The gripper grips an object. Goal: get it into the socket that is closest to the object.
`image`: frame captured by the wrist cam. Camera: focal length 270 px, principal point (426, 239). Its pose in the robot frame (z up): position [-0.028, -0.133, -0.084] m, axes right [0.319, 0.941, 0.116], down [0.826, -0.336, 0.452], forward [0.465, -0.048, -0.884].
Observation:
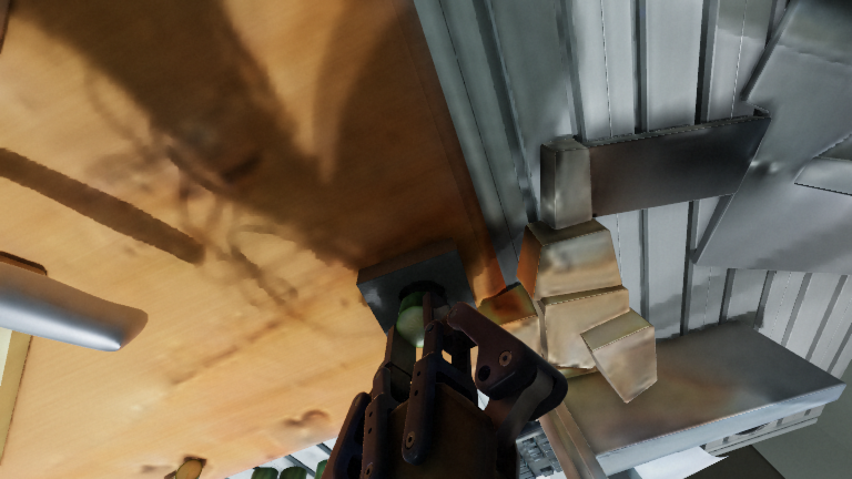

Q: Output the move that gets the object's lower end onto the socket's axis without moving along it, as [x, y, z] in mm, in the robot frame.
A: [-4.7, 2.7, 0.0]
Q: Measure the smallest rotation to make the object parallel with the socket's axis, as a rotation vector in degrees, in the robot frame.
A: [-6, 12, 0]
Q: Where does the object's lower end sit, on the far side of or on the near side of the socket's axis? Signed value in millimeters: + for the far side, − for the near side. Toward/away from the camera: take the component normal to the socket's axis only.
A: +5
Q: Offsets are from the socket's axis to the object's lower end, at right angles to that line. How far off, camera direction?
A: 5 mm too far from the camera.
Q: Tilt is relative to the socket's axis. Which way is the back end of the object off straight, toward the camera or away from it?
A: Toward the camera, by 11°.
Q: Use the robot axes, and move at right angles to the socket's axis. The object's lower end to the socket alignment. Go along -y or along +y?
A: +y
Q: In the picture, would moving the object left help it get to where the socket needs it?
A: No
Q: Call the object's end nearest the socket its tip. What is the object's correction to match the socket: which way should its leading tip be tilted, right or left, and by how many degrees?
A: Left, 8 degrees
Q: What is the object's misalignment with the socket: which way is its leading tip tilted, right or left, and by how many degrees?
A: Right, 8 degrees
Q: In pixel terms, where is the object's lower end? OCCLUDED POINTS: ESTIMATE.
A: (422, 311)
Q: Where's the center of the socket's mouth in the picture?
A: (422, 300)
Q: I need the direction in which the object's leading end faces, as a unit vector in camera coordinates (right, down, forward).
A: [0.05, -0.30, 0.95]
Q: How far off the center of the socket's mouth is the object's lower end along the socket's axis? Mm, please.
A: 7 mm
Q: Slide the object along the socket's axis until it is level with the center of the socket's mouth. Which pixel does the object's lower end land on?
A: (421, 305)
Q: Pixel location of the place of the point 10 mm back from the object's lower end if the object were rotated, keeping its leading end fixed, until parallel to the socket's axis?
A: (423, 320)
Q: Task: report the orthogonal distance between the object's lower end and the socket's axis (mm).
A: 5
